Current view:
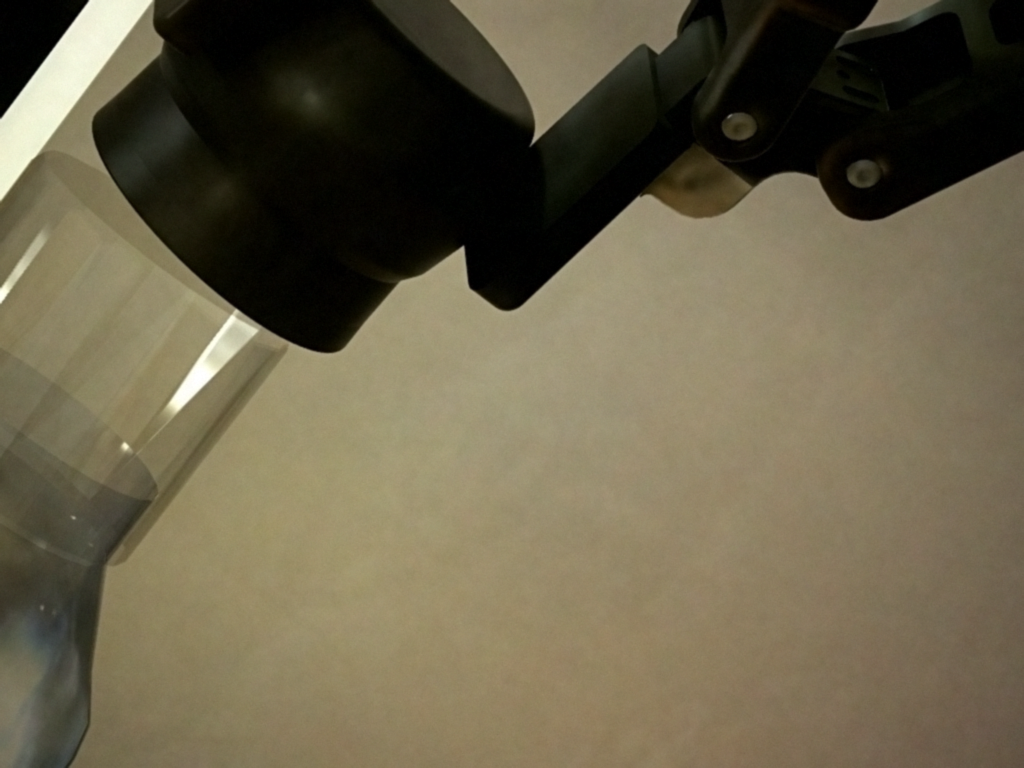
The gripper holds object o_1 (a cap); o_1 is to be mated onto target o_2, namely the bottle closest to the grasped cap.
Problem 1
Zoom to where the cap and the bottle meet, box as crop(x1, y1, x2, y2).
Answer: crop(20, 0, 600, 580)
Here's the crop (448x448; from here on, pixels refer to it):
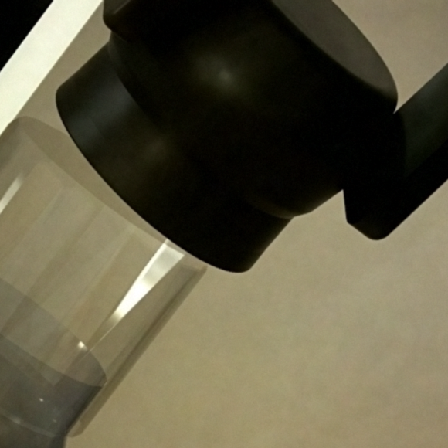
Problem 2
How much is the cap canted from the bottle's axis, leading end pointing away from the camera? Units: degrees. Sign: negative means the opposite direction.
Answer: 8
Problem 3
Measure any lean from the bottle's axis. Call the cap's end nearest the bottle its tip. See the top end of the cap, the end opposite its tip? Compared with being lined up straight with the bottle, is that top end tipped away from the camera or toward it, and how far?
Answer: Toward the camera, 8 degrees.
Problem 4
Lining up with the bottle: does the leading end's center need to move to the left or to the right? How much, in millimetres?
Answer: Left, 5 mm
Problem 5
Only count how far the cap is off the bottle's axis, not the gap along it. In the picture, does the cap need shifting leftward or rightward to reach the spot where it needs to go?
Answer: It needs shifting leftward.
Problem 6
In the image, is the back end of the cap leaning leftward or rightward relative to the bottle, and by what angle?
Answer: Rightward, 6°
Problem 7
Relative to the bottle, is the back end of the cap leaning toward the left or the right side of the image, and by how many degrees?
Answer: Toward the right side, 6 degrees
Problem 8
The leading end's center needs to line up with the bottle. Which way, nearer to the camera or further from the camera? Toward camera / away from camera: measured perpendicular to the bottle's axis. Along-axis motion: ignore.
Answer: Nearer
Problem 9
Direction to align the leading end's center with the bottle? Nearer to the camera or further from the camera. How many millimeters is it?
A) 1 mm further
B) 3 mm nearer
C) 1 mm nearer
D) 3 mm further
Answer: B
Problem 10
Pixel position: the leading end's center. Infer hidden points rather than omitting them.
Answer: (154, 178)
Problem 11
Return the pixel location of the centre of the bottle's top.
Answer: (115, 187)
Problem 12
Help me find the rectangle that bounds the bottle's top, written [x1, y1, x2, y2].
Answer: [18, 115, 210, 261]
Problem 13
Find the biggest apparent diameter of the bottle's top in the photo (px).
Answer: 239 px
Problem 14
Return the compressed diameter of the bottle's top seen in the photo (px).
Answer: 35 px
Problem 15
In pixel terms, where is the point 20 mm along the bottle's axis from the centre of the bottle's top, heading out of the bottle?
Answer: (181, 100)
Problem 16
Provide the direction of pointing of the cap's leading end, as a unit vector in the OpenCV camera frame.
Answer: [-0.68, 0.68, 0.26]
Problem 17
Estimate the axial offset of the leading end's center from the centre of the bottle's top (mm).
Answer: 5 mm
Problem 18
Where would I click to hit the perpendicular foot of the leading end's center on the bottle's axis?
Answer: (132, 164)
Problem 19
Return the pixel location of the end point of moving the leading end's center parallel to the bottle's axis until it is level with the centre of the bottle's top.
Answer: (137, 201)
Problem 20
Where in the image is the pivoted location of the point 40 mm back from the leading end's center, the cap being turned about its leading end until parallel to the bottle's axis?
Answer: (288, 2)
